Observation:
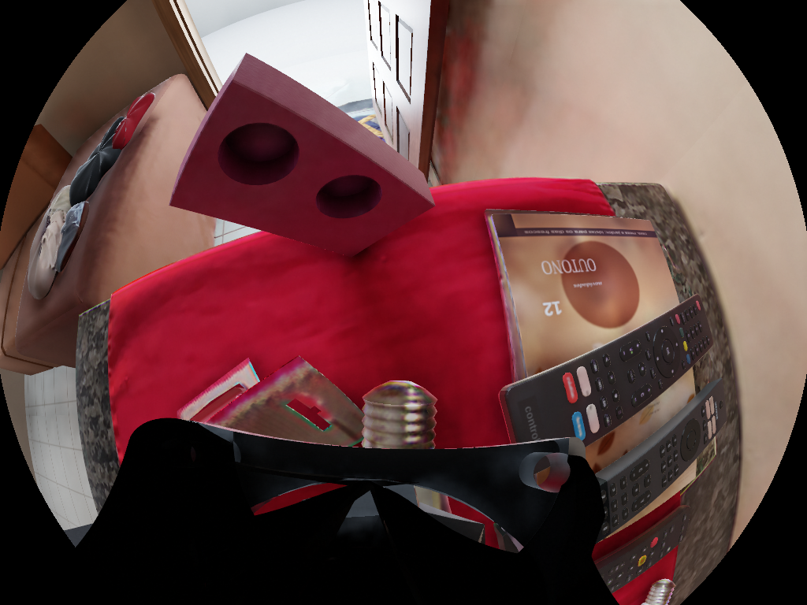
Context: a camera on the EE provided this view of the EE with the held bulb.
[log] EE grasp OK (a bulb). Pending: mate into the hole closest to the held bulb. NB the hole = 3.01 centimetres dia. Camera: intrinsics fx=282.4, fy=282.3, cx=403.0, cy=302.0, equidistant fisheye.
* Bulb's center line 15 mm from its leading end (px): (399, 422)
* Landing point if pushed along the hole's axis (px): (359, 196)
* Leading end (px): (400, 381)
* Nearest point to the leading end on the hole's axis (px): (386, 384)
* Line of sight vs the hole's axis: 50 deg

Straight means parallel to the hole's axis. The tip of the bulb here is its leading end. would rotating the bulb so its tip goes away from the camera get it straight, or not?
yes

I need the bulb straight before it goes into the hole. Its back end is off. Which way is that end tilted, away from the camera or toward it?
Away from the camera.
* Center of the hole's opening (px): (349, 198)

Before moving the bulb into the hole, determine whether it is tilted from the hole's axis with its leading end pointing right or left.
Right
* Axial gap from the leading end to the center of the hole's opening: 0.0808 m

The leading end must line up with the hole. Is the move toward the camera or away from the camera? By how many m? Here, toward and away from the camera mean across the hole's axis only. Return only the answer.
0.0001 m toward

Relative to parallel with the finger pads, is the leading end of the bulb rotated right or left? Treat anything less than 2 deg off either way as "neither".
neither
